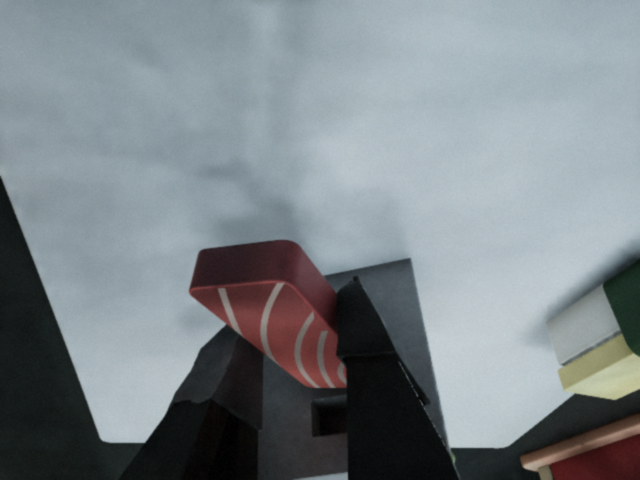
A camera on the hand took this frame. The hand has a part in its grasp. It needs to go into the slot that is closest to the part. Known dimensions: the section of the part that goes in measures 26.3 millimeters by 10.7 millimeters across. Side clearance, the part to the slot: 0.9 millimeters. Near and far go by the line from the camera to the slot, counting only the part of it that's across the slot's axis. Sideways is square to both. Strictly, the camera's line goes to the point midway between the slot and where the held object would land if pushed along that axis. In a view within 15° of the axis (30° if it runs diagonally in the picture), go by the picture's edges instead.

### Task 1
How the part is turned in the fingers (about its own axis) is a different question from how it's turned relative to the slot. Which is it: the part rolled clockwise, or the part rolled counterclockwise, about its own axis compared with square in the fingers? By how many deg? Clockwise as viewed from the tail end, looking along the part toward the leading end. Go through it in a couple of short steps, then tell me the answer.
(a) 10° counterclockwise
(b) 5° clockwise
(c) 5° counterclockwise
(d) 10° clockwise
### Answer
Across its leading end, its midline runs from (344, 388) to (347, 356)
Square in the fingers, that would run from (347, 388) to (344, 357)
So it's rolled about 10° clockwise
So: d
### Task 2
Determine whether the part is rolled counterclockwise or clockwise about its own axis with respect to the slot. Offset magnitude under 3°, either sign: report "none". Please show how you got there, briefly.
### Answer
Across its leading end, its midline runs from (344, 388) to (347, 356)
Matched to the slot, that would run from (347, 388) to (344, 357)
So it's rolled about 11° clockwise
So: Clockwise
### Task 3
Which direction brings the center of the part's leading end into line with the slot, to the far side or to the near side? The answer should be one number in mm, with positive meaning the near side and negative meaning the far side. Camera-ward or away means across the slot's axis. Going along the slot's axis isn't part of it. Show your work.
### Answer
Leading end at (346, 372), slot at (353, 411)
Gap along the axis ≈ 4.6 mm
Pushed straight in, it lands at (349, 378)
Its miss has a component of 30.9 px to the far side
Scale that way ≈ 2.83 px/mm
Offset = 30.9 / 2.83 = 10.9 mm
So: 10.9
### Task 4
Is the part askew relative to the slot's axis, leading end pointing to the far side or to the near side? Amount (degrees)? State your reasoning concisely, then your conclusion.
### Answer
Leading end at (346, 372)
50 mm back along its center line: (284, 310)
If it were straight, that would be at (301, 290)
The difference has a component of 7.9 px to the near side
At about 3.06 px/mm, that's 7.9 / 3.06 = 2.6 mm
Its tail end leans asin(2.6 / 50) = 3° that way, so its leading end points to the far side
So: Far side, 3°
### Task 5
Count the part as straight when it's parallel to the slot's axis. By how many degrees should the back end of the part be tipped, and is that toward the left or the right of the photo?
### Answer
7°, toward the right.
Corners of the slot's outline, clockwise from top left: (310, 400), (393, 386), (399, 424), (312, 437)
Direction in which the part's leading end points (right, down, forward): [0.36, 0.51, 0.78]
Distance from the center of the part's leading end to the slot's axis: 11.7 mm
